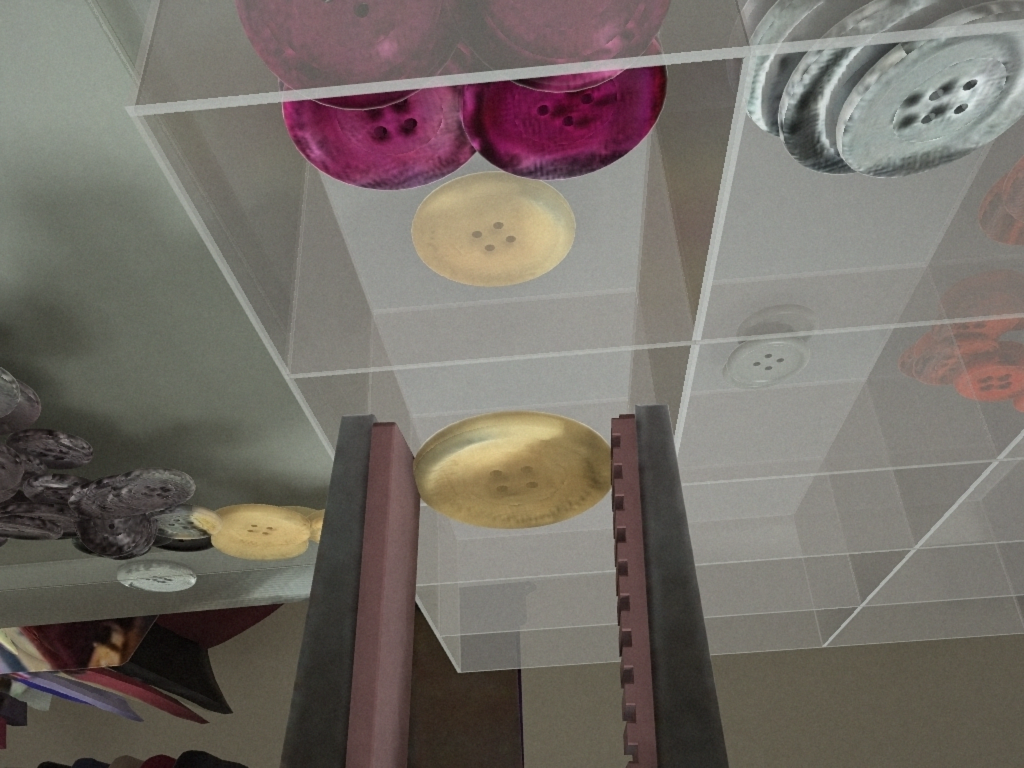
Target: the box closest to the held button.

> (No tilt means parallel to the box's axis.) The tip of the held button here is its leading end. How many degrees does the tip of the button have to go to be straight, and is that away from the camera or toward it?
6°, toward the camera
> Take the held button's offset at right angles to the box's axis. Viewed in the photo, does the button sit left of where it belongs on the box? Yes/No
No
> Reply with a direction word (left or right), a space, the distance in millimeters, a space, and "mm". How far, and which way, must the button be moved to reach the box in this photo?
left 1 mm
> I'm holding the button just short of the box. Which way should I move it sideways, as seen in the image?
Left.
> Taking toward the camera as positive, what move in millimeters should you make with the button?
-8 mm
